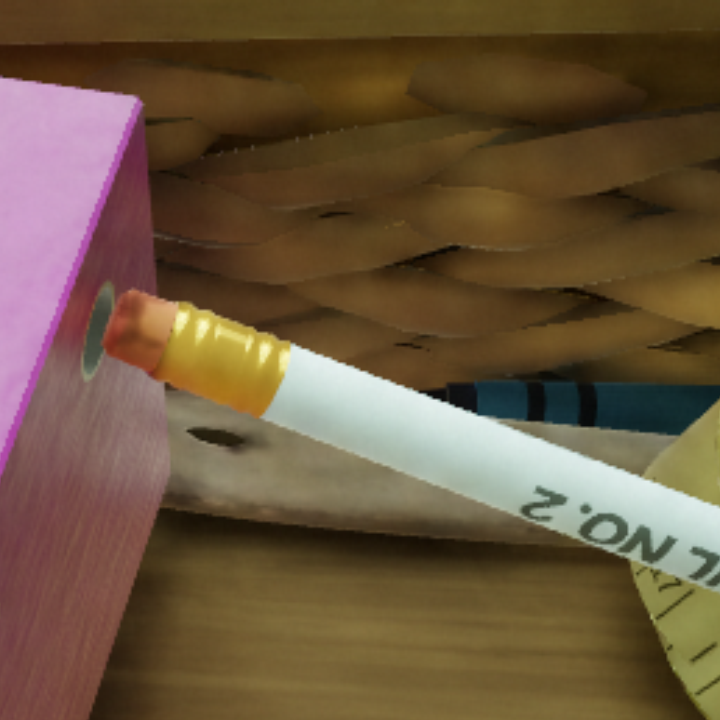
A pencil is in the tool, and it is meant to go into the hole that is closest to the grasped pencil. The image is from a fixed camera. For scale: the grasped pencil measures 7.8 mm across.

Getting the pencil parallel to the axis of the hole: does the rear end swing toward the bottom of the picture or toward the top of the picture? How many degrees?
9° up
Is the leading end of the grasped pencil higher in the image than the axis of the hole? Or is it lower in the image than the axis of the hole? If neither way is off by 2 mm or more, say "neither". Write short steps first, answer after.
Leading end at (112, 319), hole at (98, 331)
Gap along the axis ≈ 1.7 mm
Pushed straight in, it lands at (94, 315)
Its miss has a component of 14.7 px toward the top of the picture
Scale that way ≈ 10.62 px/mm
Offset = 14.7 / 10.62 = 1.4 mm
Answer: neither
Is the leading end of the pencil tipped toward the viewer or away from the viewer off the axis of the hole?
Toward
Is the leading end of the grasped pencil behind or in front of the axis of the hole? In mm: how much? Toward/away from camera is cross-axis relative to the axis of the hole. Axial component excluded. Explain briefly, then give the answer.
Leading end at (112, 319), hole at (98, 331)
Gap along the axis ≈ 1.7 mm
Pushed straight in, it lands at (94, 315)
Its miss has a component of 6.6 px toward the viewer
Scale that way ≈ 2.39 px/mm
Offset = 6.6 / 2.39 = 2.8 mm
Answer: 2.8 mm in front
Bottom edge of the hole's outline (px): (88, 375)
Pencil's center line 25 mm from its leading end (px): (361, 414)
